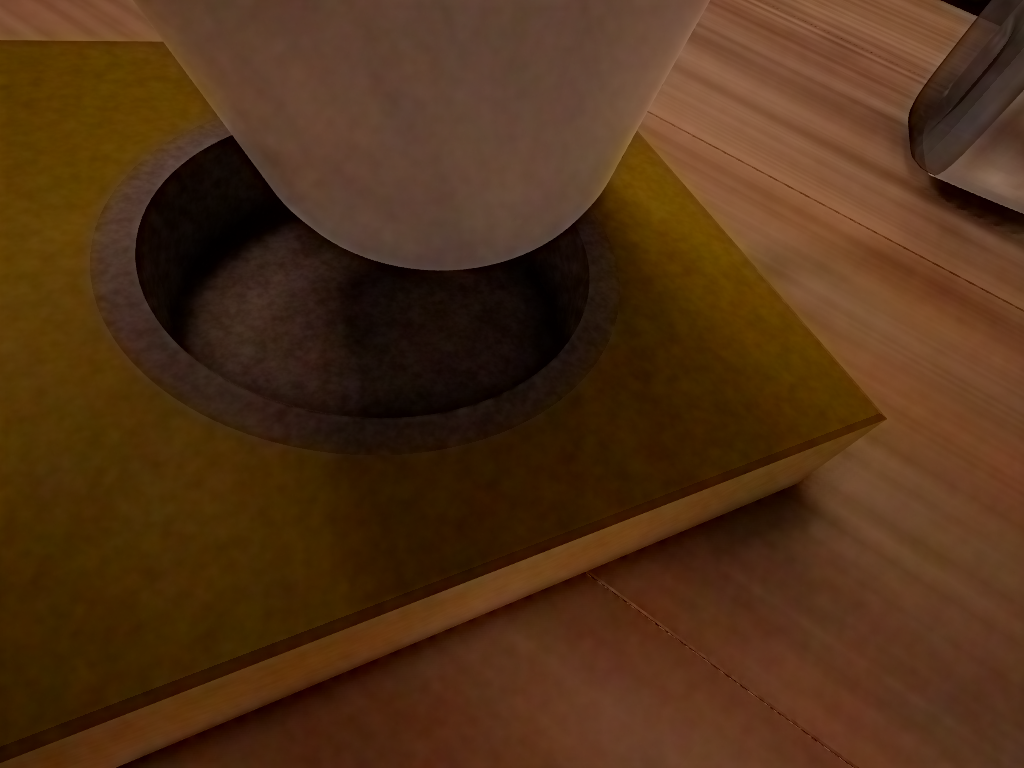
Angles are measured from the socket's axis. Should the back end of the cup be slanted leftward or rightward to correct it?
It should be slanted rightward.
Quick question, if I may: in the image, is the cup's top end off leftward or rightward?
It is off 8° leftward.
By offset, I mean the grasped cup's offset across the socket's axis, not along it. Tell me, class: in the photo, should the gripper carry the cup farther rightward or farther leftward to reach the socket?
It should carry it farther leftward.
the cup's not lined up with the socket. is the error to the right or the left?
to the right
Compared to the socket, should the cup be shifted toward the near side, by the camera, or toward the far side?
Toward the near side, 19.5 mm.
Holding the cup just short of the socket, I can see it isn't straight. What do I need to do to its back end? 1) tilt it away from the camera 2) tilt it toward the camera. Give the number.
1
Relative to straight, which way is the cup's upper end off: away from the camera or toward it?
Its upper end is off toward the camera.
